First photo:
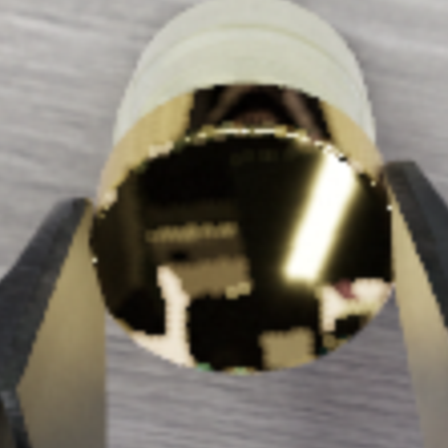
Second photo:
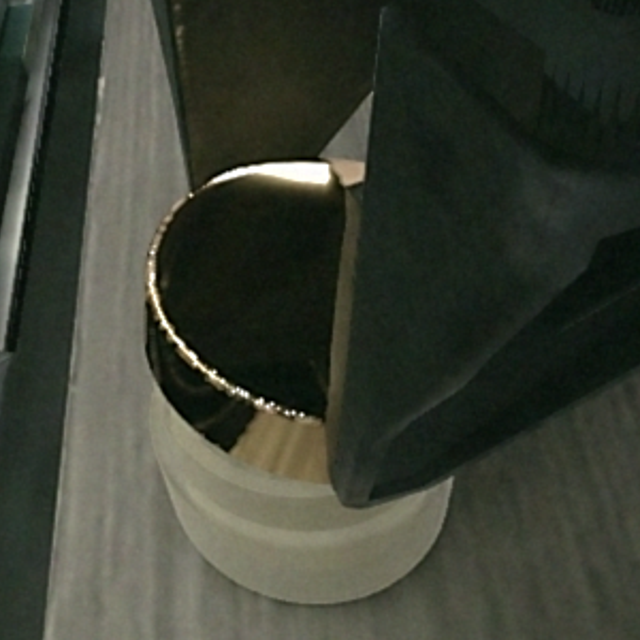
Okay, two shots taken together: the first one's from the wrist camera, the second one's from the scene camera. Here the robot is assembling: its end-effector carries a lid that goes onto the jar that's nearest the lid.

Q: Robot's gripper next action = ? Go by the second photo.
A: Tilt the lid's back end 10° left and 5° towards the camera, pivoting on its leading end. Move the lid 3 mm left and 1 mm towards the camera. Then slide it straight on.

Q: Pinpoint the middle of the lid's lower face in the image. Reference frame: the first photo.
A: (245, 209)

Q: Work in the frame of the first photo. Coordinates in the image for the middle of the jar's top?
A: (243, 177)

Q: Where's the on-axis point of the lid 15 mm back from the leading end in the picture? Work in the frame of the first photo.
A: (246, 259)

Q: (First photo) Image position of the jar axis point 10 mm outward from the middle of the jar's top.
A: (241, 199)

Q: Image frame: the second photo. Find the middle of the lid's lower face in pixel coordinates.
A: (312, 336)

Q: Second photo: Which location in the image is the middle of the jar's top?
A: (293, 366)

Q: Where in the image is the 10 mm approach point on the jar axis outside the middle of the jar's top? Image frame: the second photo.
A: (291, 332)

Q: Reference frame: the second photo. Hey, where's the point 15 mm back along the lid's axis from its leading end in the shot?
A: (329, 274)

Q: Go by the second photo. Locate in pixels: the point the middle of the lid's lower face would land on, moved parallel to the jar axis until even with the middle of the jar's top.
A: (313, 358)

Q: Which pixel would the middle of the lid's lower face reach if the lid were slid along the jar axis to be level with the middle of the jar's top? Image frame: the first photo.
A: (246, 194)
